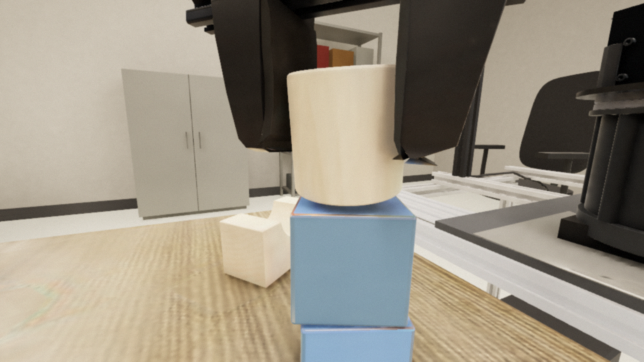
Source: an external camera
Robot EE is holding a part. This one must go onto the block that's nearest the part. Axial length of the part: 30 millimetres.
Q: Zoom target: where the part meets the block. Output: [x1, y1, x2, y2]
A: [220, 30, 480, 290]
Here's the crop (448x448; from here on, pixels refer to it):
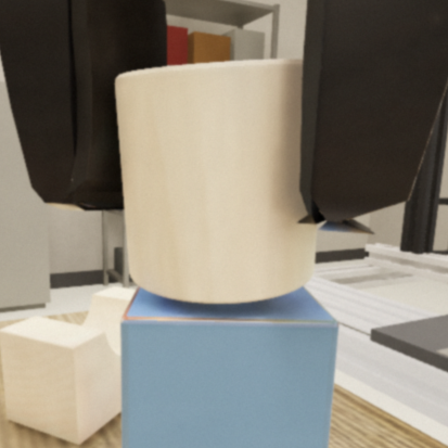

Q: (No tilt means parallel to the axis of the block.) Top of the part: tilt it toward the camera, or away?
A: Away

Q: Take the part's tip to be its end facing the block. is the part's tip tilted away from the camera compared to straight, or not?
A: yes

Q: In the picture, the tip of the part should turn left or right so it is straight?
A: left

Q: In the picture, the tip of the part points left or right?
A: right

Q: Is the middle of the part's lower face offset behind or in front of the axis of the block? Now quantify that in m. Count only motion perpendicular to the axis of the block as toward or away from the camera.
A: 0.0002 m in front
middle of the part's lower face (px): (220, 268)
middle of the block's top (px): (222, 291)
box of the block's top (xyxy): [119, 270, 344, 323]
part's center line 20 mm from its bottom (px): (218, 141)
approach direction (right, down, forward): [-0.02, 0.98, 0.20]
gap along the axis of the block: 0.0040 m
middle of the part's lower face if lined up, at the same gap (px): (223, 267)
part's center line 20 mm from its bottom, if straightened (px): (224, 141)
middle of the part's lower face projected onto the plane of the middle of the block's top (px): (219, 291)
